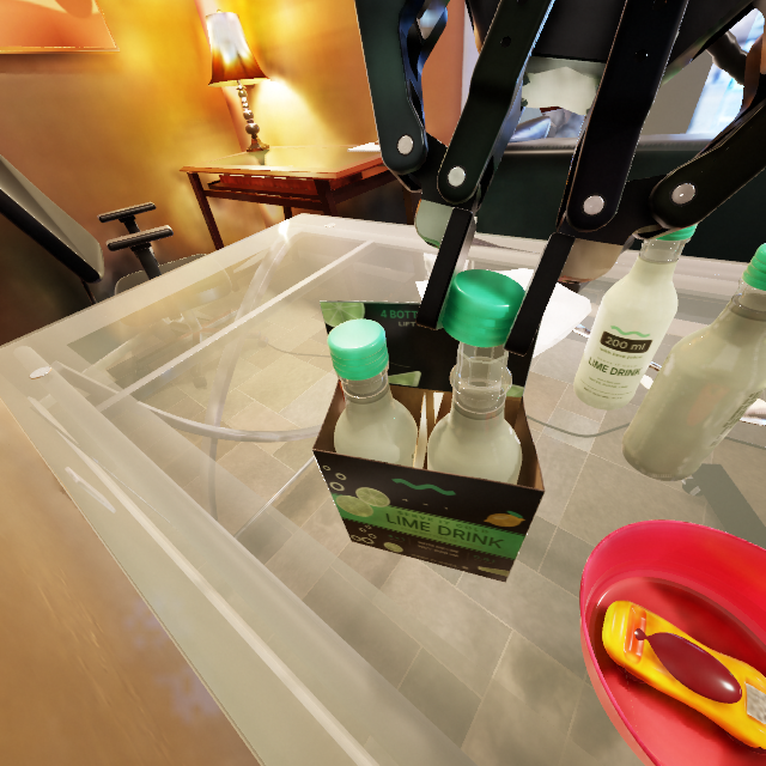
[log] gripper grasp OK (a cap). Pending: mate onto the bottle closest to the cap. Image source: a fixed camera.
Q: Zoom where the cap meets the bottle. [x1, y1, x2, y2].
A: [390, 270, 530, 410]
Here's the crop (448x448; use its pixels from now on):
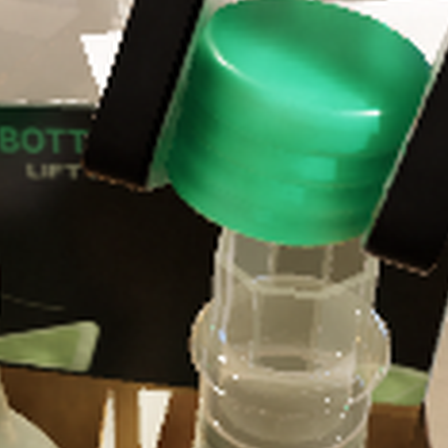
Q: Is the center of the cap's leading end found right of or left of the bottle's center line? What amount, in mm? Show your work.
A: Bottom at (272, 180), bottle at (297, 247)
Gap along the axis ≈ 12.2 mm
Pushed straight on, it lands at (266, 264)
Its miss has a component of 30.1 px left
Scale that way ≈ 8.4 px/mm
Offset = 30.1 / 8.4 = 3.6 mm
So: Left, 3.6 mm
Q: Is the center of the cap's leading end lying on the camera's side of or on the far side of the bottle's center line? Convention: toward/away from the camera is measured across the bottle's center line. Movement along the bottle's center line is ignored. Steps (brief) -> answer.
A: Bottom at (272, 180), bottle at (297, 247)
Gap along the axis ≈ 12.2 mm
Pushed straight on, it lands at (266, 264)
Its miss has a component of 18.4 px towards the camera
Scale that way ≈ 4.9 px/mm
Offset = 18.4 / 4.9 = 3.8 mm
So: Camera's side
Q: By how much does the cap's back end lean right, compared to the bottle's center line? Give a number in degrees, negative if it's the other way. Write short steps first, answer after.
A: Bottom at (272, 180)
10 mm back along its center line: (298, 104)
If it were straight, that would be at (278, 102)
The difference has a component of 20.0 px right
At about 9.5 px/mm, that's 20.0 / 9.5 = 2.1 mm
Its back end leans asin(2.1 / 10) = 12° that way, so its bottom points left
So: 12
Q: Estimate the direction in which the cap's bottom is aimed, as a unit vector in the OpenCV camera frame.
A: [-0.09, 0.71, 0.70]
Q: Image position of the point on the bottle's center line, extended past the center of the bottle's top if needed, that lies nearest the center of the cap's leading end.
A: (306, 163)
